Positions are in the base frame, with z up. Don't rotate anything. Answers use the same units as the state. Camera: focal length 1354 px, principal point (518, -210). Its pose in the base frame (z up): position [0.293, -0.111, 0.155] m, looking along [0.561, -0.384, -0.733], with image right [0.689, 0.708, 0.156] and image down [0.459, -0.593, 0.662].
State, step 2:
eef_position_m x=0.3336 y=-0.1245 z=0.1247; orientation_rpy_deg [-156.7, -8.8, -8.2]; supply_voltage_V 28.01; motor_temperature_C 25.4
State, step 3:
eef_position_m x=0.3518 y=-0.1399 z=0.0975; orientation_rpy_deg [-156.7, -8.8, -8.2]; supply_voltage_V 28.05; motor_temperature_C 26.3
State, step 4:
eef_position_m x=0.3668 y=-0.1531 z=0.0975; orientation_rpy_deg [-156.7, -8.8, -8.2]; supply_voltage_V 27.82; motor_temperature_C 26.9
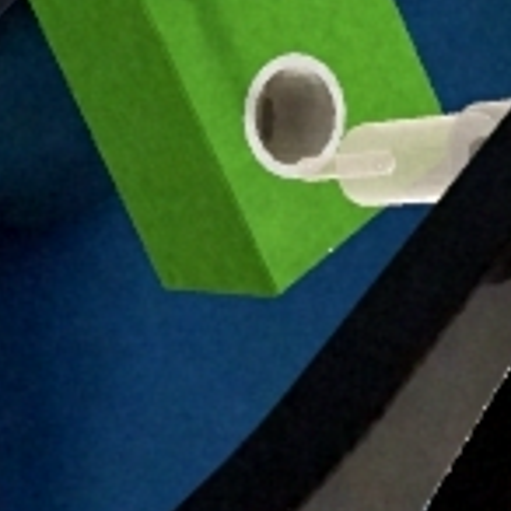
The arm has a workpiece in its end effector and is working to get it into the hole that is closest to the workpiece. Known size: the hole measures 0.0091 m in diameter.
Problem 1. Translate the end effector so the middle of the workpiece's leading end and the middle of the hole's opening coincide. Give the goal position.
x=0.3668 y=-0.1532 z=0.0916
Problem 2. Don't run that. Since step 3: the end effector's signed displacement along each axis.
x=0.0150 y=-0.0132 z=0.0000
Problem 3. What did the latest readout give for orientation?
[-156.7, -8.8, -8.2]
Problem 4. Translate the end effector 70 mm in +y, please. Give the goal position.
x=0.3668 y=-0.0831 z=0.0975
